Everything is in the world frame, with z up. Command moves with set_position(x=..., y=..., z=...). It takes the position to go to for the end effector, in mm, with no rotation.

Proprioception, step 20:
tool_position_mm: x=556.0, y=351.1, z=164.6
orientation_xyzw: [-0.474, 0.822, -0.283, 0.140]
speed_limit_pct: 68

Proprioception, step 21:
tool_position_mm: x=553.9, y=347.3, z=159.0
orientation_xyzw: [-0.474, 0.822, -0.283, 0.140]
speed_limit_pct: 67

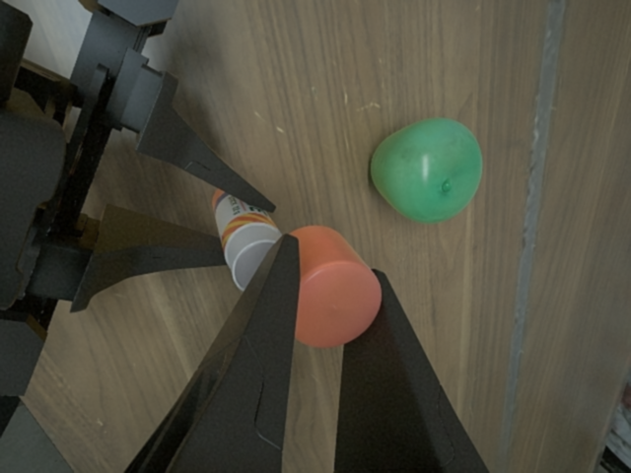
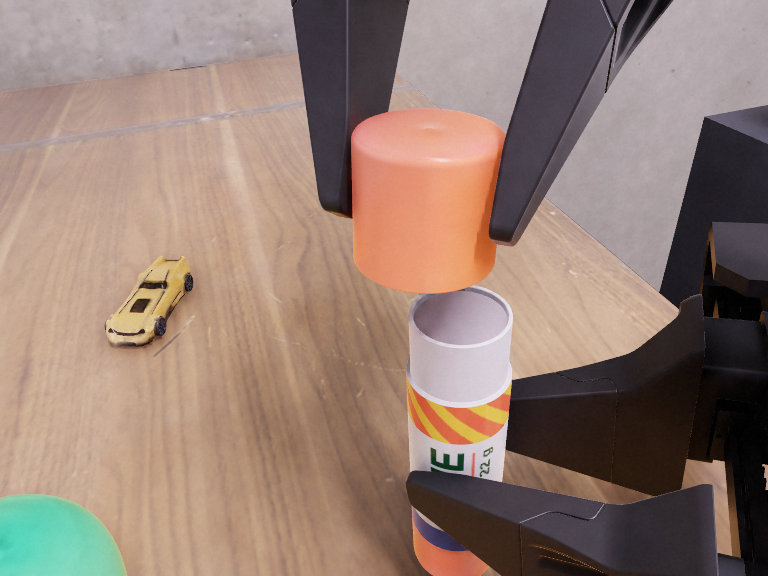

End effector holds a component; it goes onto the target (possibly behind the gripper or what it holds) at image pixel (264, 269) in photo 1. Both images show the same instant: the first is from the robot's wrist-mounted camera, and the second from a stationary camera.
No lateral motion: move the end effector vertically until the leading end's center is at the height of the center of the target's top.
set_position(x=553.9, y=347.3, z=133.5)
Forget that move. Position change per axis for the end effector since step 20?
x=-2.1, y=-3.8, z=-5.6
